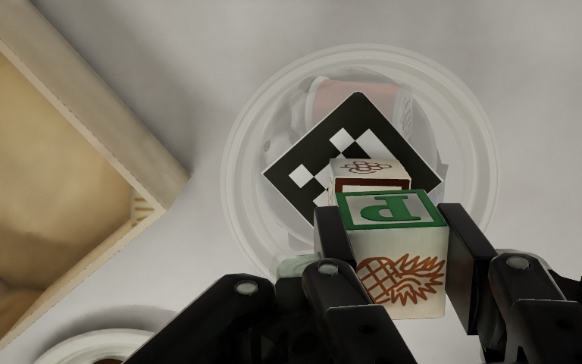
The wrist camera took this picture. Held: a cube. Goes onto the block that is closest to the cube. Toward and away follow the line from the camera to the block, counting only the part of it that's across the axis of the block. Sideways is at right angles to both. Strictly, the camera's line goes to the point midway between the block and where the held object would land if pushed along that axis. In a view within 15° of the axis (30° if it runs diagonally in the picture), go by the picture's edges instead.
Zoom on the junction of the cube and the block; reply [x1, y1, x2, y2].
[250, 130, 440, 320]
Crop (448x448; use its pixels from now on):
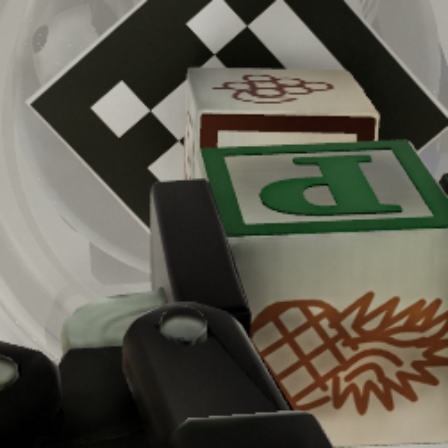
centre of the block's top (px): [283, 198]
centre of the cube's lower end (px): [301, 240]
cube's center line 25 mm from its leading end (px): [335, 326]
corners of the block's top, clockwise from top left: [196, 108], [382, 112], [367, 284], [188, 280]
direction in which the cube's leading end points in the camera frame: [-0.02, -0.34, 0.94]
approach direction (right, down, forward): [0.01, -0.28, 0.96]
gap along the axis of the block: 31.2 mm
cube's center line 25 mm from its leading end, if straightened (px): [329, 314]
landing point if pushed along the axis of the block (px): [275, 170]
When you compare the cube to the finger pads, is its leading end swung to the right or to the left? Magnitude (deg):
left, 0.3°
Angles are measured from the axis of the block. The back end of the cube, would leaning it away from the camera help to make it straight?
No
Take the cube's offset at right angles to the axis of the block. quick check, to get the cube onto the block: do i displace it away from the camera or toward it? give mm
away from the camera, 5.0 mm
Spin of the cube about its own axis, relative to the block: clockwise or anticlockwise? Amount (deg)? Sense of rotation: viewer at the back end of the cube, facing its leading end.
anticlockwise, 3.1°
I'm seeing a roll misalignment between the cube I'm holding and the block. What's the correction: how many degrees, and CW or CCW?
3.1° CW
